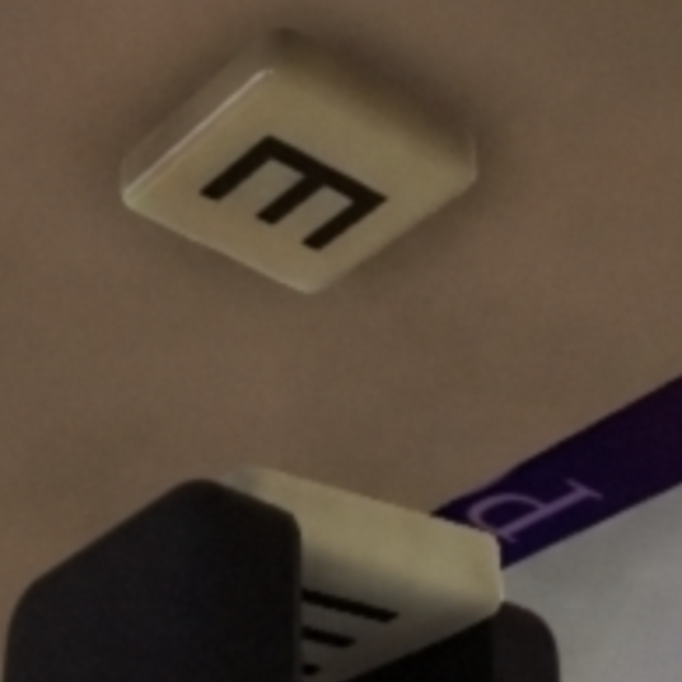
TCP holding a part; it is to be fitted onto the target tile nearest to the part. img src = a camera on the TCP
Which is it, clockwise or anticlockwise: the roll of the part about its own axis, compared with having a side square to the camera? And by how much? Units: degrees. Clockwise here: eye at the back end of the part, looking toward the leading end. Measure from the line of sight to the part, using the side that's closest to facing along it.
clockwise, 30°

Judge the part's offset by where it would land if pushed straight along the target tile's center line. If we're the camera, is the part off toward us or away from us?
away from us

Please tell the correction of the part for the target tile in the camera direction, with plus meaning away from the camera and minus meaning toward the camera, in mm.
-3.4 mm

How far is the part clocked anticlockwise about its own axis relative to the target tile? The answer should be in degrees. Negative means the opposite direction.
10

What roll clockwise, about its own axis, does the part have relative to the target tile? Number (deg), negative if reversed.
-10
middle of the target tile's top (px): (298, 194)
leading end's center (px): (300, 561)
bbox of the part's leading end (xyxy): [101, 457, 509, 646]
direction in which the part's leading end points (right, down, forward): [0.00, -0.84, 0.55]
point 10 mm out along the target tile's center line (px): (299, 307)
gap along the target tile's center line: 27.7 mm
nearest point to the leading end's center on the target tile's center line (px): (303, 536)
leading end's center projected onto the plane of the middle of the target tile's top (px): (295, 223)
